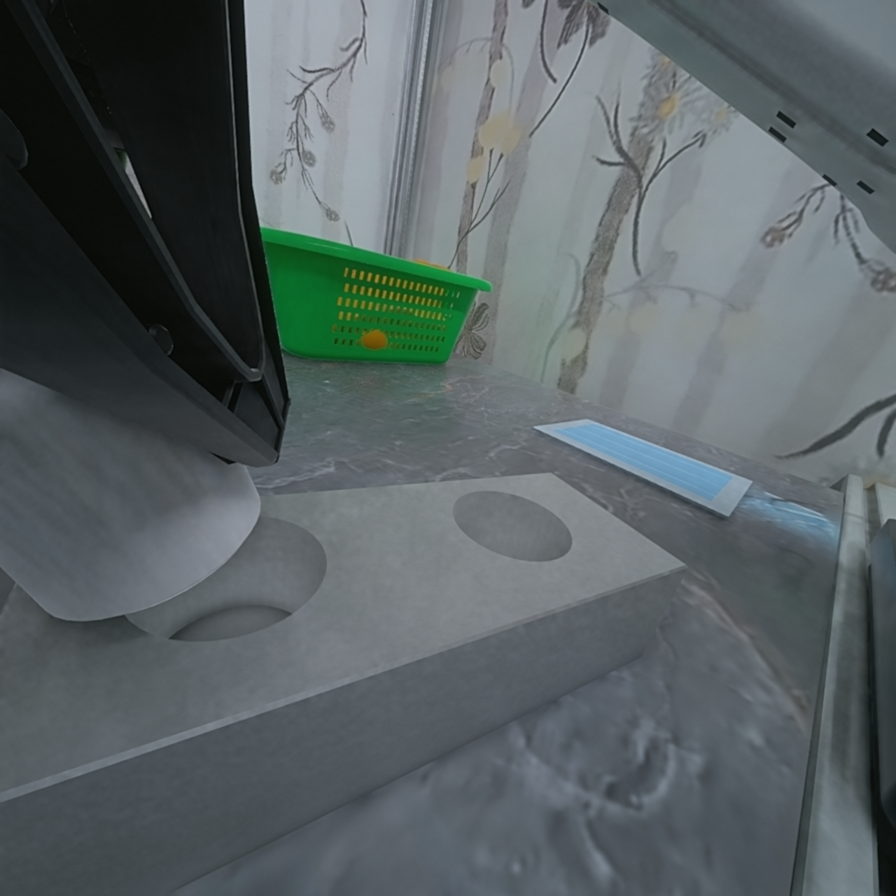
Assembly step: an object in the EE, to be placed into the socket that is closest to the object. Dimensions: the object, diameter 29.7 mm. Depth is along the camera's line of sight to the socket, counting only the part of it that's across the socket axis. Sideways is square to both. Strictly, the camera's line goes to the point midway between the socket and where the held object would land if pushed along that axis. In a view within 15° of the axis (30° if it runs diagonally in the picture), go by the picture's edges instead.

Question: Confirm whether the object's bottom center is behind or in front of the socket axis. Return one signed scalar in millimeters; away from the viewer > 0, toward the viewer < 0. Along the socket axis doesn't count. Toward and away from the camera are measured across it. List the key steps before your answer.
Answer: Bottom at (167, 544), socket at (233, 565)
Gap along the axis ≈ 6.9 mm
Pushed straight in, it lands at (170, 578)
Its miss has a component of 1.0 px toward the viewer
Scale that way ≈ 3.78 px/mm
Offset = 1.0 / 3.78 = 0.3 mm
Answer: -0.3

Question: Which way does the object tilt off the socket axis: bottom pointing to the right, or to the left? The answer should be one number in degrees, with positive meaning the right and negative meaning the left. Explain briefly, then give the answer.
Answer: Bottom at (167, 544)
20 mm back along its center line: (95, 437)
If it were straight, that would be at (157, 428)
The difference has a component of 62.7 px to the left
At about 9.35 px/mm, that's 62.7 / 9.35 = 6.7 mm
Its upper end leans asin(6.7 / 20) = 20° that way, so its bottom points to the right
Answer: 20

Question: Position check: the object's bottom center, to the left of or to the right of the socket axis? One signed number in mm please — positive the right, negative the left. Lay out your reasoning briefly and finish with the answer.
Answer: Bottom at (167, 544), socket at (233, 565)
Gap along the axis ≈ 6.9 mm
Pushed straight in, it lands at (170, 578)
Its miss has a component of 64.4 px to the left
Scale that way ≈ 6.9 px/mm
Offset = 64.4 / 6.9 = 9.3 mm
Answer: -9.3
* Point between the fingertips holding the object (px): (144, 444)
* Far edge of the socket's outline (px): (227, 516)
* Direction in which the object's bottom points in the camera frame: [0.10, 0.84, 0.53]
